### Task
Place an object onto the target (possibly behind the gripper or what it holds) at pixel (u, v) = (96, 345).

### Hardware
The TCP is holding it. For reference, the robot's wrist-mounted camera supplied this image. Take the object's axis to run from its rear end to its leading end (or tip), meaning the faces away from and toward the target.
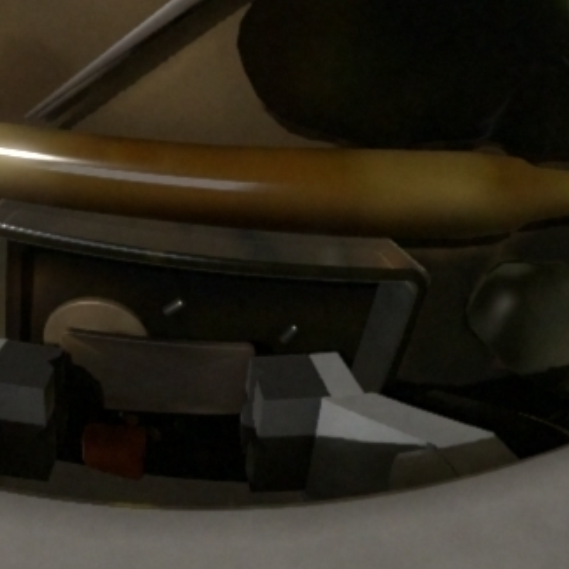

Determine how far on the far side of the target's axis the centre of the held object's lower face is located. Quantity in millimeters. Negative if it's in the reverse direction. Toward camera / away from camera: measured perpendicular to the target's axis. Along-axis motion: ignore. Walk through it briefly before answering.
Leading end at (156, 371), target at (96, 345)
Gap along the axis ≈ 9.6 mm
Pushed straight on, it lands at (160, 338)
Its miss has a component of 18.5 px closer to the camera
Scale that way ≈ 4.2 px/mm
Offset = 18.5 / 4.2 = 4.4 mm
=> -4.4
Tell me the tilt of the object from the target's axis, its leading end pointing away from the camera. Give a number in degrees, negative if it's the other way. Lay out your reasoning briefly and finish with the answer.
If it were straight, the object would be seen about 40° from end-on
It's seen about 39° from end-on
Its rear end leans 40 - 39 = 1° closer to the camera, so its leading end points farther from the camera
=> 1
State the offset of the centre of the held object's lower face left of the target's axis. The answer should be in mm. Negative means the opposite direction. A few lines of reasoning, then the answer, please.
Leading end at (156, 371), target at (96, 345)
Gap along the axis ≈ 9.6 mm
Pushed straight on, it lands at (160, 338)
Its miss has a component of 61.3 px right
Scale that way ≈ 5.54 px/mm
Offset = 61.3 / 5.54 = 11.1 mm
=> -11.1
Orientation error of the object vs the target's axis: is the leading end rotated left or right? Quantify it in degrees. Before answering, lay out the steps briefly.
Leading end at (156, 371)
10 mm back along its center line: (154, 410)
If it were straight, that would be at (152, 410)
The difference has a component of 1.5 px right
At about 6.74 px/mm, that's 1.5 / 6.74 = 0.2 mm
Its rear end leans asin(0.2 / 10) = 1° that way, so its leading end points left
=> 1° left
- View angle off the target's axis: 38°
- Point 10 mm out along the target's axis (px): (87, 379)
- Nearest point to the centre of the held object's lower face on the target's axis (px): (87, 377)
